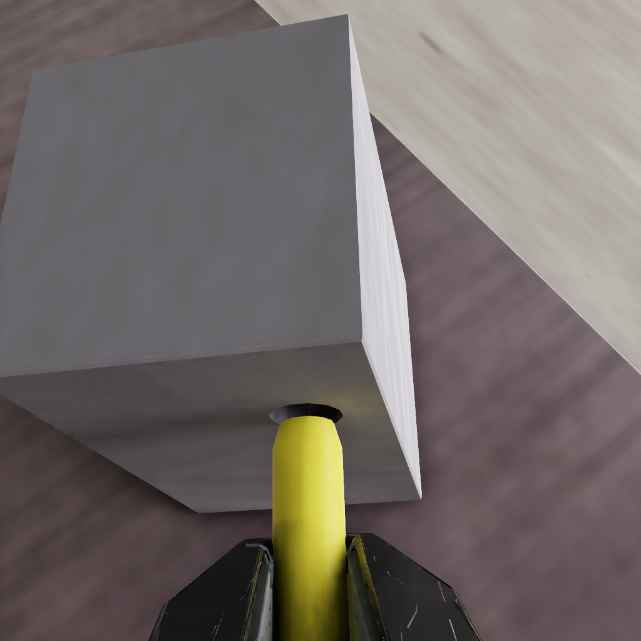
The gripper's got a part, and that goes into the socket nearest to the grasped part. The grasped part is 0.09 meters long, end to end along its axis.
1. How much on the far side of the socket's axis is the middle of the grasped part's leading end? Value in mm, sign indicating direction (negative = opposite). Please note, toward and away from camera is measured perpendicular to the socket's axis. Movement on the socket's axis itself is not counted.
-1.7
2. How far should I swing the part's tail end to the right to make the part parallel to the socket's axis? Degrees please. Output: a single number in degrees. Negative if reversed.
-1
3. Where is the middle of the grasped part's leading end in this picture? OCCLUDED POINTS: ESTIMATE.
[307, 424]
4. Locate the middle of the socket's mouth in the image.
[306, 416]
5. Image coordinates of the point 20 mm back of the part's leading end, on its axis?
[310, 598]
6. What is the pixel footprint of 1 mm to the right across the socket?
8.0
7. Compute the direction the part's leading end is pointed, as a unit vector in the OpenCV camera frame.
[-0.03, -0.90, 0.43]
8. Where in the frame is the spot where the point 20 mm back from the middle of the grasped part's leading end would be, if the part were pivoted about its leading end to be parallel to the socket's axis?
[308, 598]
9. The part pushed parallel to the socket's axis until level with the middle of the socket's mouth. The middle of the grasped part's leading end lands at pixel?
[306, 411]
